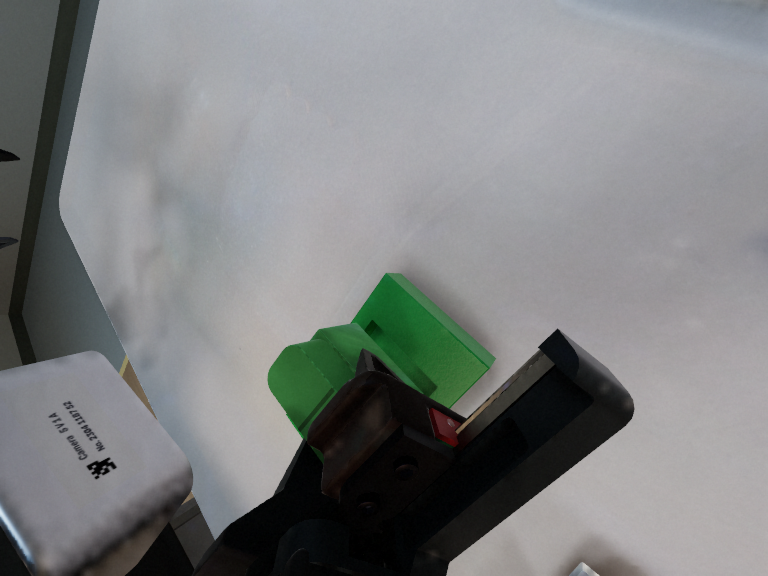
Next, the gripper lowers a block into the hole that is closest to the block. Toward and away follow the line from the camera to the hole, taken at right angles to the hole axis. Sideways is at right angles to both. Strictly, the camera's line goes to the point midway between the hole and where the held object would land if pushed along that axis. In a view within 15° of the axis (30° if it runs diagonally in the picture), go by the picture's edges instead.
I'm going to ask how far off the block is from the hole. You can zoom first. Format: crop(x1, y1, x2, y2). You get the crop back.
crop(230, 190, 510, 470)
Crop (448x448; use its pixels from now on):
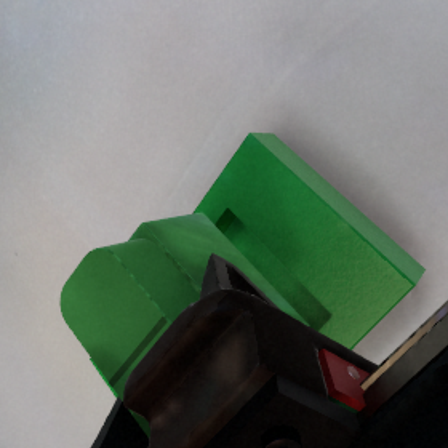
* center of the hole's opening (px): (255, 283)
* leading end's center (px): (231, 297)
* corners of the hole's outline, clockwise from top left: (227, 206), (332, 315), (286, 365), (190, 256)
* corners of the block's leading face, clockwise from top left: (202, 211), (318, 334), (264, 390), (158, 265)
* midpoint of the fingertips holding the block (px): (204, 296)
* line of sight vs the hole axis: 32°
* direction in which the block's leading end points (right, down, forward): [0.41, 0.02, 0.91]
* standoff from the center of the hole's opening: 25.7 mm
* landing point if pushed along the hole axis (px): (262, 280)
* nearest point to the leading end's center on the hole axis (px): (224, 301)
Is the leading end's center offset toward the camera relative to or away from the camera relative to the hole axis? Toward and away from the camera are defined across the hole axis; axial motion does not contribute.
toward
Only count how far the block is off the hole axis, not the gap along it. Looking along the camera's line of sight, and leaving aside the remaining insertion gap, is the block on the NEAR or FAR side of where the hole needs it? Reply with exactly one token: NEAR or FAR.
NEAR
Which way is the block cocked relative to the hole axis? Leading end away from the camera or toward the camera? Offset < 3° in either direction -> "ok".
away
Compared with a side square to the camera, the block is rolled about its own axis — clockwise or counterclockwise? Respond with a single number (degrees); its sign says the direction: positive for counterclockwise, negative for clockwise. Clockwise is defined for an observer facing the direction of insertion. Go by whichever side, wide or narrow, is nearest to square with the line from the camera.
16
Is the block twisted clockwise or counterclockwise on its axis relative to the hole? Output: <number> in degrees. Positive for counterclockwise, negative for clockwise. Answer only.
-1
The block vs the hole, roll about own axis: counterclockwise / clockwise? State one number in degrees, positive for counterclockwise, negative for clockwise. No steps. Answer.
-1
